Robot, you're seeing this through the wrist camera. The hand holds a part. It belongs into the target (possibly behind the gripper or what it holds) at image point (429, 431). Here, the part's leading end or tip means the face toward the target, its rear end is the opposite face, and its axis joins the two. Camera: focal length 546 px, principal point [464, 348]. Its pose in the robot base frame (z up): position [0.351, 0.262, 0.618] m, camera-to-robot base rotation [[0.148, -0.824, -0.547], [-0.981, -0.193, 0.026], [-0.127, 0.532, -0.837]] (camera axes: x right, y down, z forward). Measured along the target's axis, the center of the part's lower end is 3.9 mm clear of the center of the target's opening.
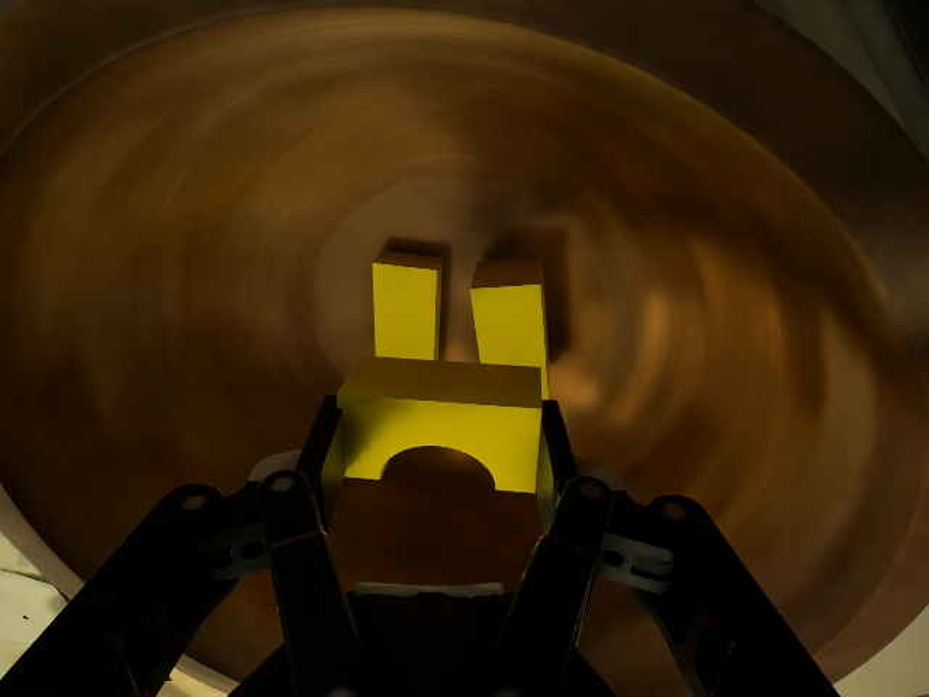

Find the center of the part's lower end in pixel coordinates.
[450, 399]
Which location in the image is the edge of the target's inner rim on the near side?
[524, 52]
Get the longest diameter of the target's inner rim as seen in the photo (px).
728 px
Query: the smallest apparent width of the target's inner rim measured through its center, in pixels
575 px
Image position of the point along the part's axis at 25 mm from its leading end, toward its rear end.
[439, 437]
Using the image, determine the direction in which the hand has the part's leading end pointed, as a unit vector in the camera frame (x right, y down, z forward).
[0.11, -0.38, 0.92]
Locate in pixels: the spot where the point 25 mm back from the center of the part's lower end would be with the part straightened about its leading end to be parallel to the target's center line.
[438, 448]
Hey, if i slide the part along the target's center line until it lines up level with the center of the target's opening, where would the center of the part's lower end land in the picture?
[452, 392]
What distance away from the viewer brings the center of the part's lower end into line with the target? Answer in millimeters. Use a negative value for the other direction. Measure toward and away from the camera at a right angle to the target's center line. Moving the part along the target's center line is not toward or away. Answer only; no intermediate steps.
20.2
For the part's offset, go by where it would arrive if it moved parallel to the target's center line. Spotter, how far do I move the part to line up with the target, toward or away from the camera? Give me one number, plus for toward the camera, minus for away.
-20.2 mm
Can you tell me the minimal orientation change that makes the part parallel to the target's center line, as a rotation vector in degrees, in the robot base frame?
[1, -10, 0]
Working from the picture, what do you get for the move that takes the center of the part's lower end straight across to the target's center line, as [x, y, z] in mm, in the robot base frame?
[-19.9, 5.8, 0.0]
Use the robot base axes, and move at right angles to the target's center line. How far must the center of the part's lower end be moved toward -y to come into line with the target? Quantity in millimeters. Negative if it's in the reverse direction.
-5.8
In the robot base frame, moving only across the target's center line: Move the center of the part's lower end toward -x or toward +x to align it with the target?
-x
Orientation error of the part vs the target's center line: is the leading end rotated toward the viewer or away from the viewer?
away
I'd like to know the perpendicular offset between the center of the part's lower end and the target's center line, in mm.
20.7 mm
